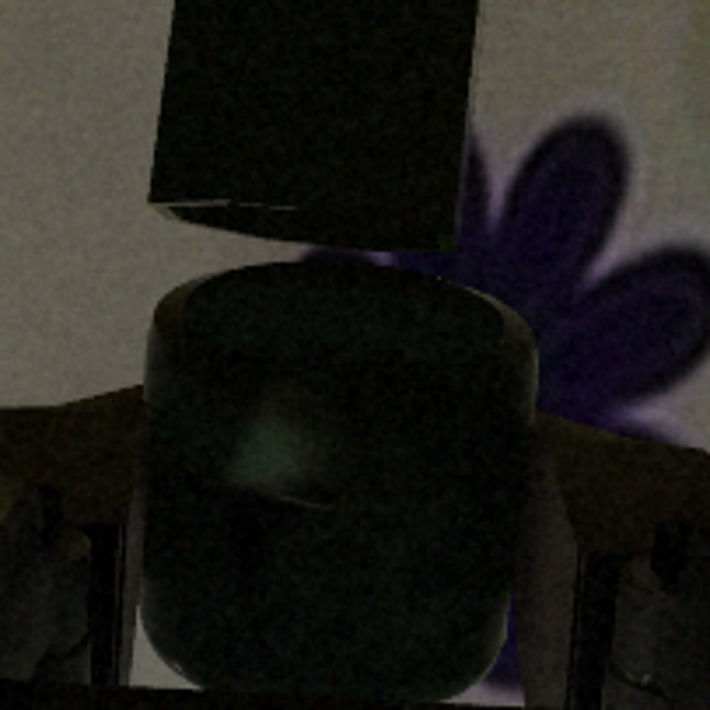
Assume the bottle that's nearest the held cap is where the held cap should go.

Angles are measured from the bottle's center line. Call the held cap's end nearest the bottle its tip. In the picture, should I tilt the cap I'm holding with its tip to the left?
No
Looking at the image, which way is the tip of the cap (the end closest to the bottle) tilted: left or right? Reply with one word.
left
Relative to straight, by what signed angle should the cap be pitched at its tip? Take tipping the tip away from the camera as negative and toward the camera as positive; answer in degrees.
-25°
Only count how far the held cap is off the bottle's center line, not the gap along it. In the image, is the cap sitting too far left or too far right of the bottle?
Right
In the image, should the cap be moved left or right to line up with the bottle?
Left
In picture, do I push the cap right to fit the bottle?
No
